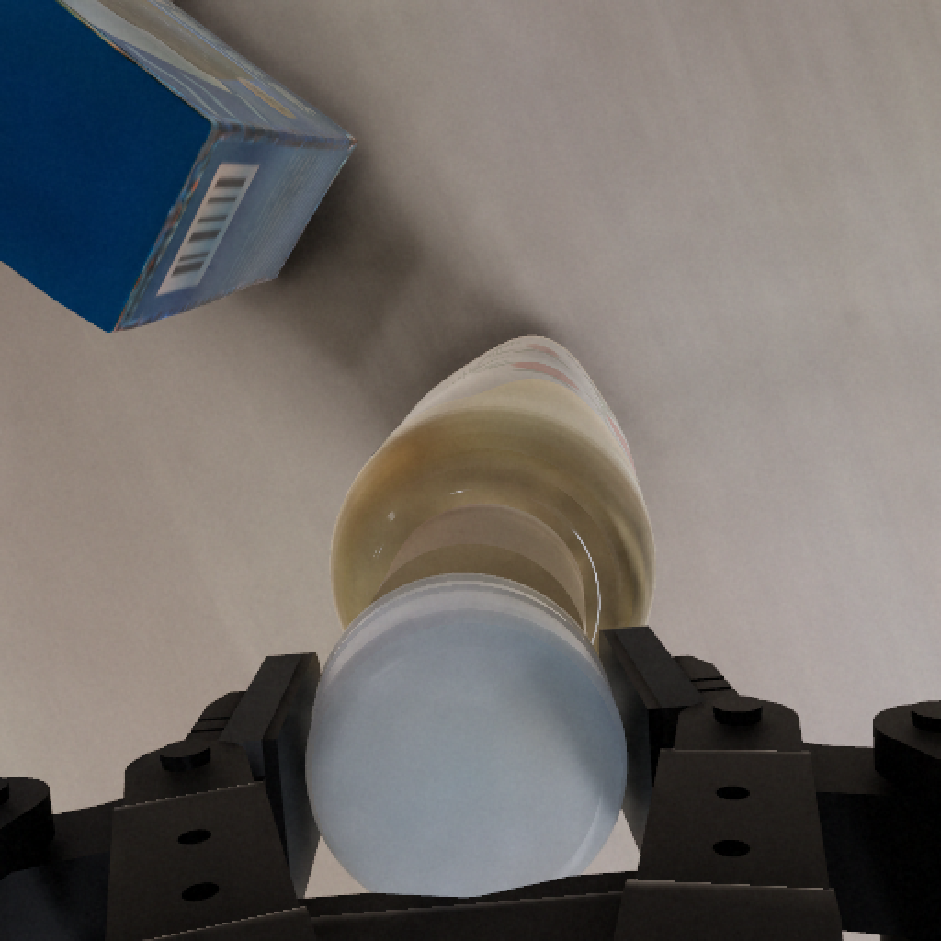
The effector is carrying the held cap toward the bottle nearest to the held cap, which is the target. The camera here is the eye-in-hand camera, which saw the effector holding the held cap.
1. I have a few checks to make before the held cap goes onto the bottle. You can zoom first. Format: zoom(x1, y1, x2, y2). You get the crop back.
zoom(250, 400, 740, 890)
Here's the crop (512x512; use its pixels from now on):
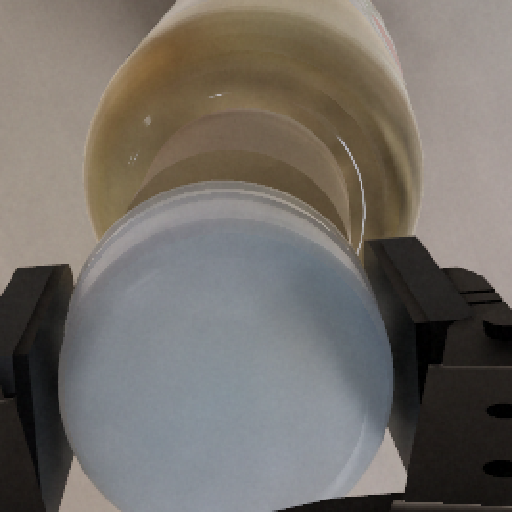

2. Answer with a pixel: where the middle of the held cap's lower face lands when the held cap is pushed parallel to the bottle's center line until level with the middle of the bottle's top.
(233, 279)

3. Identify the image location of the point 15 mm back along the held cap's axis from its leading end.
(225, 374)

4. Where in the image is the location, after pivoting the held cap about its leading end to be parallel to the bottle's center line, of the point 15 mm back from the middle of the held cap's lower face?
(211, 384)

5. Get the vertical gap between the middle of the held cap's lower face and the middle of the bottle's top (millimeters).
18.5

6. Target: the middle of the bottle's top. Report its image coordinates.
(232, 264)

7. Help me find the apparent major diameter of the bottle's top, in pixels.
238

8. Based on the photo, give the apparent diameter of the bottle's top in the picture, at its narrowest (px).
223

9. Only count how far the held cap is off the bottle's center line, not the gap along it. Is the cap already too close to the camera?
No

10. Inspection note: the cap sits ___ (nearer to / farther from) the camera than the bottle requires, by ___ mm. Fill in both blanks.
Farther from, 2.2 mm

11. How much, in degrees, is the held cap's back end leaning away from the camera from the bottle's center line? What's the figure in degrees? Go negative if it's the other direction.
-6

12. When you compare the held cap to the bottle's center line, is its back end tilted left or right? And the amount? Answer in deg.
5° right

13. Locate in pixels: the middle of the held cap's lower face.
(222, 331)

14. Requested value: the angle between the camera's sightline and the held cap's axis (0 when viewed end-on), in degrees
19

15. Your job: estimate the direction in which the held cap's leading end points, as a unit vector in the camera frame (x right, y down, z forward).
[-0.03, -0.12, 0.99]
